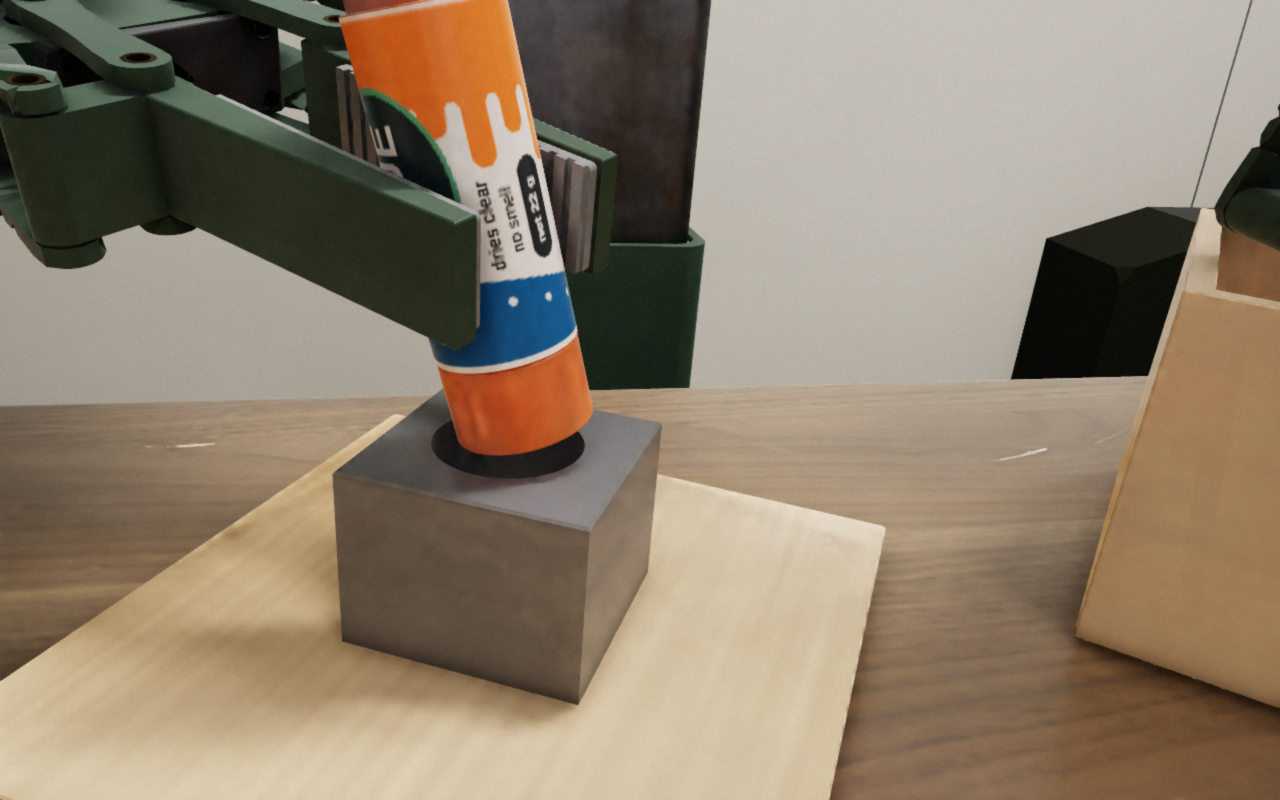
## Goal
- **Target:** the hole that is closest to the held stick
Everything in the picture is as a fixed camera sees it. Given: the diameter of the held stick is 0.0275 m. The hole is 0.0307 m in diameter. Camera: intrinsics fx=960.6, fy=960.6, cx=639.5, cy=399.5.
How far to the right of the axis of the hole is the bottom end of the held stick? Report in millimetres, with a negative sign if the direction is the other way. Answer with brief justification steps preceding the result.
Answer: Bottom at (525, 422), hole at (508, 441)
Gap along the axis ≈ 5.5 mm
Pushed straight in, it lands at (524, 447)
Its miss has a component of 16.4 px to the right
Scale that way ≈ 5.02 px/mm
Offset = 16.4 / 5.02 = 3.3 mm
=> +3.3
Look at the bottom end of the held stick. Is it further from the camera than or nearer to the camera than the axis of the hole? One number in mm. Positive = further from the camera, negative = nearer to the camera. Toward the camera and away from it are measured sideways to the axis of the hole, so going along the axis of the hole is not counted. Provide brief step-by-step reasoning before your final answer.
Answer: Bottom at (525, 422), hole at (508, 441)
Gap along the axis ≈ 5.5 mm
Pushed straight in, it lands at (524, 447)
Its miss has a component of 5.1 px nearer to the camera
Scale that way ≈ 2.24 px/mm
Offset = 5.1 / 2.24 = 2.3 mm
=> -2.3
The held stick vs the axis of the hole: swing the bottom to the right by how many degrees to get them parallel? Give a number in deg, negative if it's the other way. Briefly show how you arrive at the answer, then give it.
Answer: Bottom at (525, 422)
50 mm back along its center line: (464, 171)
If it were straight, that would be at (534, 167)
The difference has a component of 70.2 px to the left
At about 5.73 px/mm, that's 70.2 / 5.73 = 12.3 mm
Its rear end leans asin(12.3 / 50) = 14° that way, so its bottom points to the right
=> -14
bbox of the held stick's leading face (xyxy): [457, 392, 593, 456]
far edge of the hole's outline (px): (510, 410)
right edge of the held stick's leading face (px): (593, 409)
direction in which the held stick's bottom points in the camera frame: [0.17, 0.90, 0.41]
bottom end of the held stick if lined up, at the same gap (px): (509, 417)
